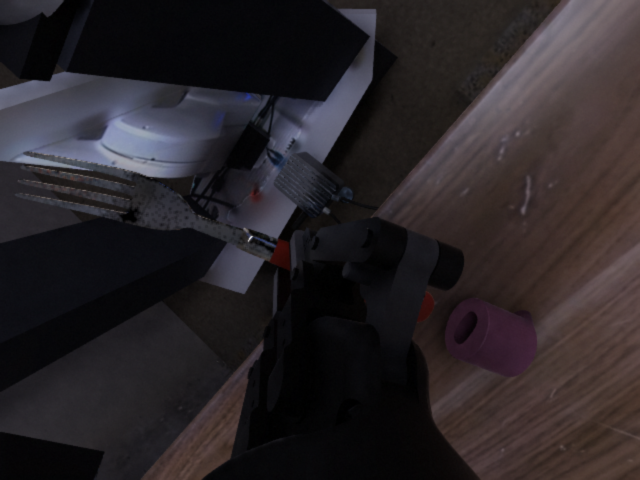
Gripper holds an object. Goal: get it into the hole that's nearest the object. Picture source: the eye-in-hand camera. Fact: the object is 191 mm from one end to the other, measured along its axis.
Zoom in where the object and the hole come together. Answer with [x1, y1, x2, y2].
[410, 250, 520, 360]
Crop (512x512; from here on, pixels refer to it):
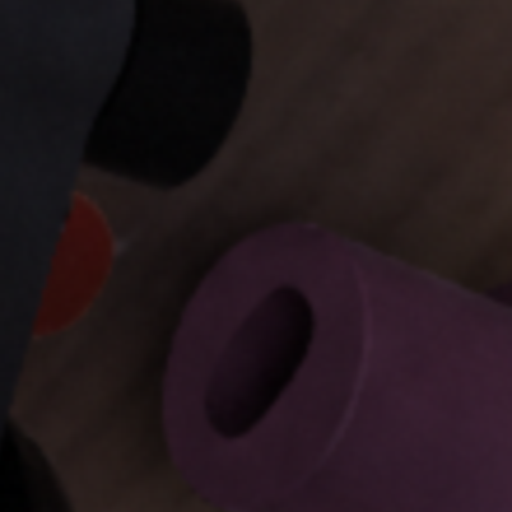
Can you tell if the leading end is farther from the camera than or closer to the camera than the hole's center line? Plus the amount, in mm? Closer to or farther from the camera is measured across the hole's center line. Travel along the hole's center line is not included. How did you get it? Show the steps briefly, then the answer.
Leading end at (95, 282), hole at (258, 362)
Gap along the axis ≈ 23.0 mm
Pushed straight in, it lands at (261, 348)
Its miss has a component of 1.7 px farther from the camera
Scale that way ≈ 5.65 px/mm
Offset = 1.7 / 5.65 = 0.3 mm
Answer: Farther, 0.3 mm
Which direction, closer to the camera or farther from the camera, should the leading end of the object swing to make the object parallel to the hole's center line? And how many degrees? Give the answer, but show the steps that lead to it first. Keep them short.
If it were straight, the object would be seen about 58° from end-on
It's seen about 62° from end-on
Its tail end leans 62 - 58 = 4° farther from the camera, so its leading end points closer to the camera
Answer: Farther, 4°
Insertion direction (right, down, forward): [0.89, 0.37, 0.27]
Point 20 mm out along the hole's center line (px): (113, 305)
